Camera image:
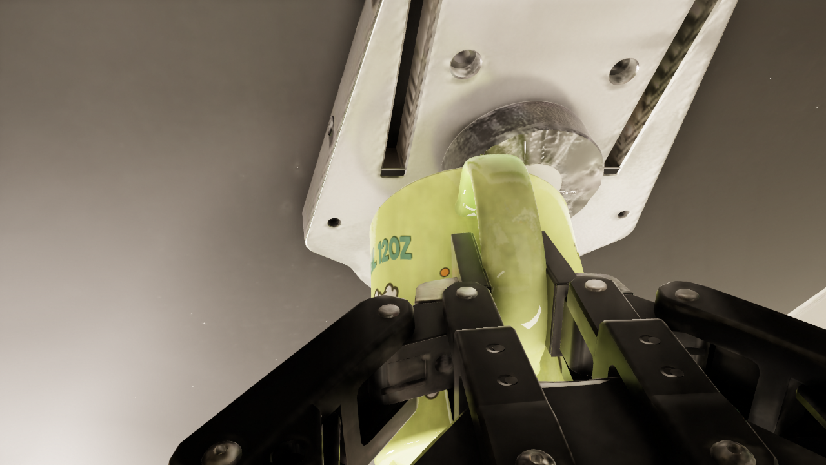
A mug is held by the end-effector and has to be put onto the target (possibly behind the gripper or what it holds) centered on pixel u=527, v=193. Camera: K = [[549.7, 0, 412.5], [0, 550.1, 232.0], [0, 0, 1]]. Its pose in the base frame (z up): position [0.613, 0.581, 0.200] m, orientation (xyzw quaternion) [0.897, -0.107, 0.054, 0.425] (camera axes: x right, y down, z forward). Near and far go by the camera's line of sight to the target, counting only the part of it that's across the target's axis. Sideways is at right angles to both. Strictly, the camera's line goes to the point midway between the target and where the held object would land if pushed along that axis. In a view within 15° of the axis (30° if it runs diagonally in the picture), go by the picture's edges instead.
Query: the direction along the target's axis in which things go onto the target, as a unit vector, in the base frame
[0.00, 0.00, -1.00]
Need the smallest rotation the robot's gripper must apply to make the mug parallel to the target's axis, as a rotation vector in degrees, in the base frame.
[-4, 9, 0]
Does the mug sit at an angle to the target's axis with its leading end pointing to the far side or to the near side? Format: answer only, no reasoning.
Near side
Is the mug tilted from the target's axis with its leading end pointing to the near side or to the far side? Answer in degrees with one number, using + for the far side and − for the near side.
-2
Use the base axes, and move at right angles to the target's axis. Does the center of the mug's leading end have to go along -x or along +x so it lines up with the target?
+x
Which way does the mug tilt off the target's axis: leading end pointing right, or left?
Right
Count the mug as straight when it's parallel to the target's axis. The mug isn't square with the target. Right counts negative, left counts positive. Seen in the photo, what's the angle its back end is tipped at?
9°
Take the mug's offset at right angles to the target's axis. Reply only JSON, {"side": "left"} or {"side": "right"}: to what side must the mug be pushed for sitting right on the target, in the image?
{"side": "right"}
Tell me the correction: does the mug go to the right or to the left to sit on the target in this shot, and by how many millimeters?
To the right, 29.9 millimeters
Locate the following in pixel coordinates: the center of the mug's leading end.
[468, 230]
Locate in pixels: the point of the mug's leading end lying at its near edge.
[437, 170]
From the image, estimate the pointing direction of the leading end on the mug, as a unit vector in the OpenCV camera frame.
[-0.05, -0.82, 0.57]
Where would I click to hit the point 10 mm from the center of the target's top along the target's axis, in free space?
[534, 209]
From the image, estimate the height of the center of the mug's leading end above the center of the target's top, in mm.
11.3 mm
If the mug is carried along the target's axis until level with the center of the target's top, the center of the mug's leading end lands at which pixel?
[461, 211]
